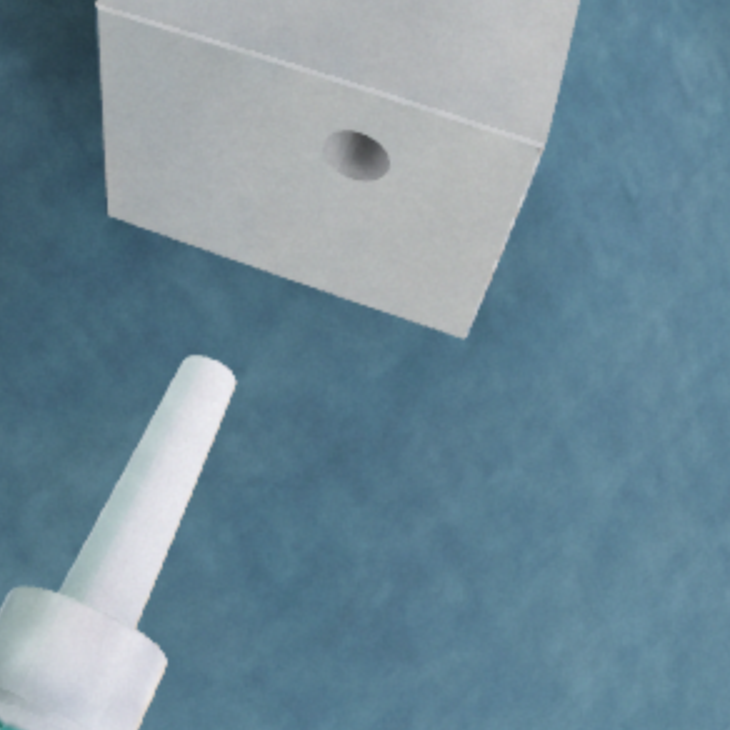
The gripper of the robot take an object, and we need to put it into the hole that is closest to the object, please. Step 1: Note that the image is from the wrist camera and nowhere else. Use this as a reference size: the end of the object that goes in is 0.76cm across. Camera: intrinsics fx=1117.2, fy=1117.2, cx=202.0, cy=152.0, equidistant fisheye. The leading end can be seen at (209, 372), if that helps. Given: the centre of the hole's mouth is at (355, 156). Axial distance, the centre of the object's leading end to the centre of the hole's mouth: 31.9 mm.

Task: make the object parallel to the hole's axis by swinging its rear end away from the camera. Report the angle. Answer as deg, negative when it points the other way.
1

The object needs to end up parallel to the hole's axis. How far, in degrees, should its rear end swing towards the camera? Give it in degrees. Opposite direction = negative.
-1

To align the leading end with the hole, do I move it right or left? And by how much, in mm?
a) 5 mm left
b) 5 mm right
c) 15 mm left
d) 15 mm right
b

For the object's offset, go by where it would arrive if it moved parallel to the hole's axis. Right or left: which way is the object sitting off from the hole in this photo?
left

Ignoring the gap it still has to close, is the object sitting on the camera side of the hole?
No

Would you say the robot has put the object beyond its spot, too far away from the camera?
Yes

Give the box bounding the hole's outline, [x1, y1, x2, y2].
[322, 130, 389, 181]

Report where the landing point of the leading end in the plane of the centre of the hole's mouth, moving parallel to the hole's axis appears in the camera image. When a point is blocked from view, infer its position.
(308, 158)
